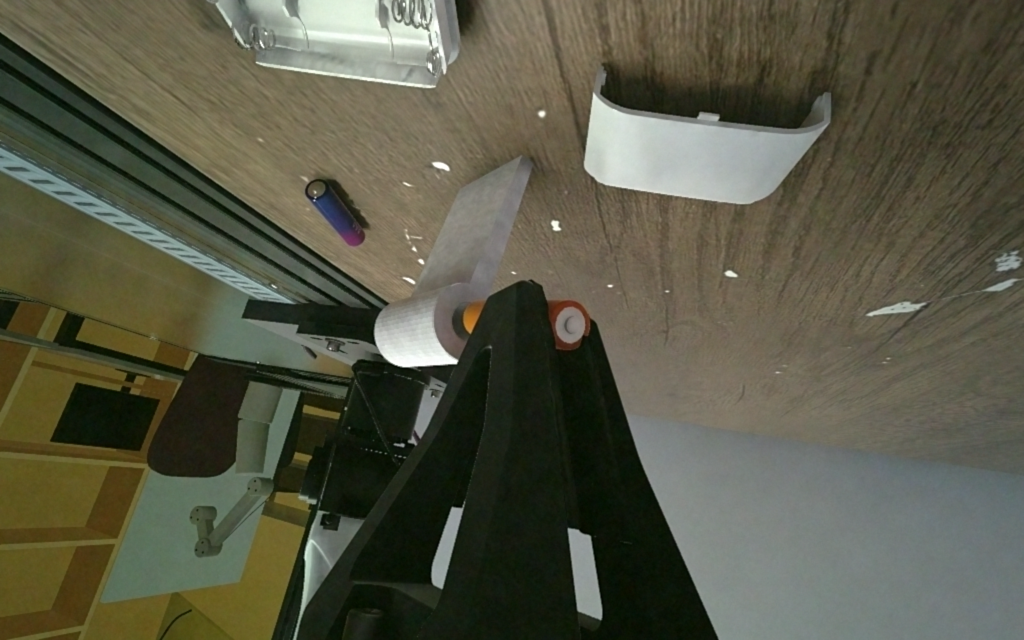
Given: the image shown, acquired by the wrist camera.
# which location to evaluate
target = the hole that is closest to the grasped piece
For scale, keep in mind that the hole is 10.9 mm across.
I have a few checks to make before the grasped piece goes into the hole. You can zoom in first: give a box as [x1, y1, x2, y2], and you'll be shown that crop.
[420, 250, 520, 350]
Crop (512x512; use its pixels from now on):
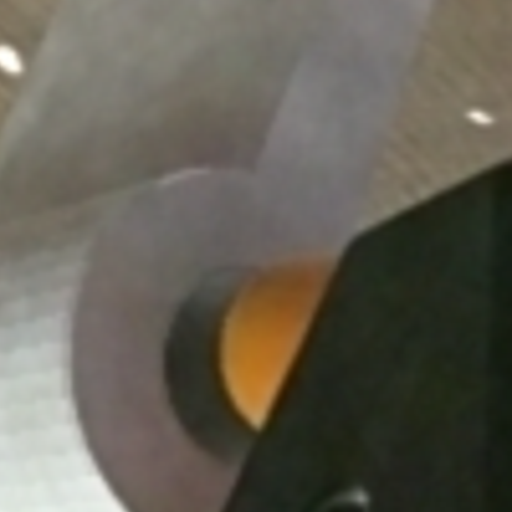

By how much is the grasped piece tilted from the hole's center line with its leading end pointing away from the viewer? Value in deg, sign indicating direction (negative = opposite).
11.1

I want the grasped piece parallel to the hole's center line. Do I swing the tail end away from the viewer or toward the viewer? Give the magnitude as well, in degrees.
Away, 11.1°

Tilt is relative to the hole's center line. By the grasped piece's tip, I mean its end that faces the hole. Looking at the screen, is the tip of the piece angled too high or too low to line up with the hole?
Too high

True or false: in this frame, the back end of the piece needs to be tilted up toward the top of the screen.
True

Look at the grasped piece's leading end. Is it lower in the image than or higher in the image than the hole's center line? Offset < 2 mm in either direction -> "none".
none

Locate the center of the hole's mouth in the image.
(247, 369)

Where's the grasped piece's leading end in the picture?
(303, 349)

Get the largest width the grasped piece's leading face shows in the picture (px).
189 px

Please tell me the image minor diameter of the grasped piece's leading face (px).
170 px

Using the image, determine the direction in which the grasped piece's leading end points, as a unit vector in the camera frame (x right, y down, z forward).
[-0.48, -0.03, 0.88]

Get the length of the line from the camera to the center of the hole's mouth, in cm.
14.5 cm

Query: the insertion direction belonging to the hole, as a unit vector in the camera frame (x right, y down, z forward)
[-0.62, 0.10, 0.77]
